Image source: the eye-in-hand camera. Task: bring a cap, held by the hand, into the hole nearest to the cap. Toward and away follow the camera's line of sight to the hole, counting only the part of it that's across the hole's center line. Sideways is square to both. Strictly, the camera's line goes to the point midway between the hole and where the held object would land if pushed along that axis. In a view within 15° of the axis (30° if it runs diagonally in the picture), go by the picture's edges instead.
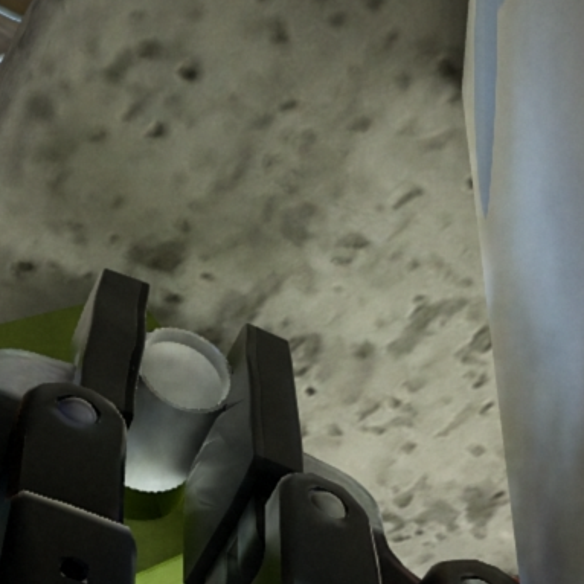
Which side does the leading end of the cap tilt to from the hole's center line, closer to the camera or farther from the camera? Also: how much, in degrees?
Farther, 4°
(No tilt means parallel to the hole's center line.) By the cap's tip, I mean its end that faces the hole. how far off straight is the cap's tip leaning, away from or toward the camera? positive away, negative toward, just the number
+4°
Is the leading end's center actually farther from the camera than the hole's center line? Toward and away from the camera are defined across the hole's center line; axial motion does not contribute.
No
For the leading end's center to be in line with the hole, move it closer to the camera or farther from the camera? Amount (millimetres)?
Farther, 2.6 mm
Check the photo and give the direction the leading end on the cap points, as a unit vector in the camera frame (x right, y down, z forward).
[-0.34, 0.56, 0.75]
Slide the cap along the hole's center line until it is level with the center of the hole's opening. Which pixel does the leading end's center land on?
(118, 477)
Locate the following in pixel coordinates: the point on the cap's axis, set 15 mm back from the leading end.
(176, 382)
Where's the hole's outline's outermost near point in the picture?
(101, 510)
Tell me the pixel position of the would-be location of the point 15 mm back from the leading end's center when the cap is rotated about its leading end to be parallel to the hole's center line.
(176, 376)
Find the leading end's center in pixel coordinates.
(138, 442)
